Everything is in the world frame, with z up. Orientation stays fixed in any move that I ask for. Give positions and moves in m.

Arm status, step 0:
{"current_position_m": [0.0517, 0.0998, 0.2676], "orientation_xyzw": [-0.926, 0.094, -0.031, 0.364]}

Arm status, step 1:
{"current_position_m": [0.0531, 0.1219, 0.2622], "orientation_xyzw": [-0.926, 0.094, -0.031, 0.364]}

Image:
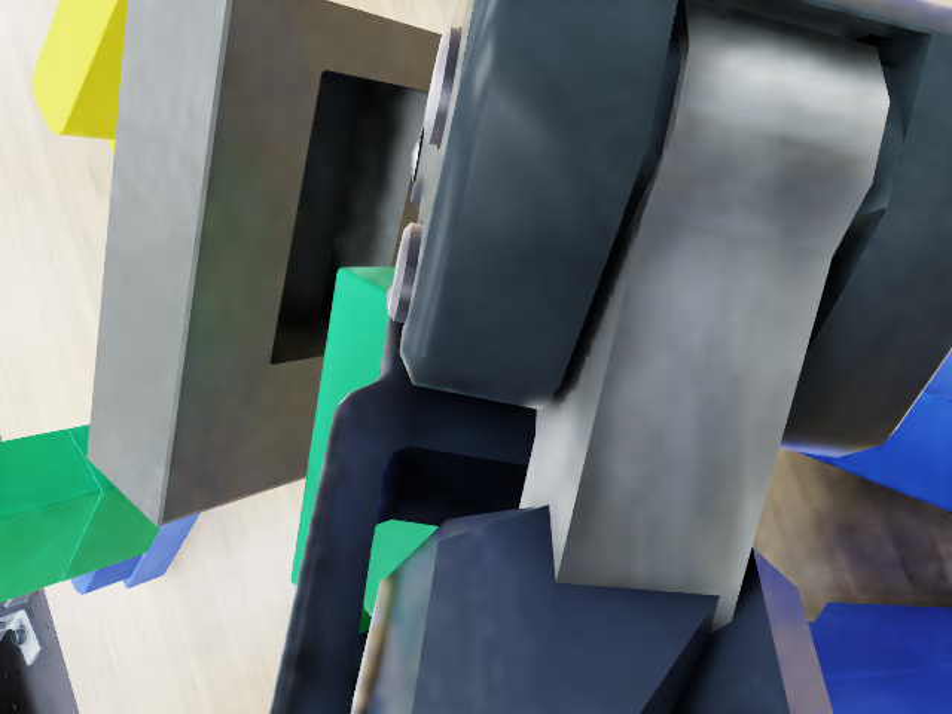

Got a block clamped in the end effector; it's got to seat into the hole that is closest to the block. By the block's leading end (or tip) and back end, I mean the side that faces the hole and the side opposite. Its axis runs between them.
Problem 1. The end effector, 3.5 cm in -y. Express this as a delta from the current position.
[0.0000, -0.0350, 0.0000]
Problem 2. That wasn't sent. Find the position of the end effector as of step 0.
[0.0517, 0.0998, 0.2676]
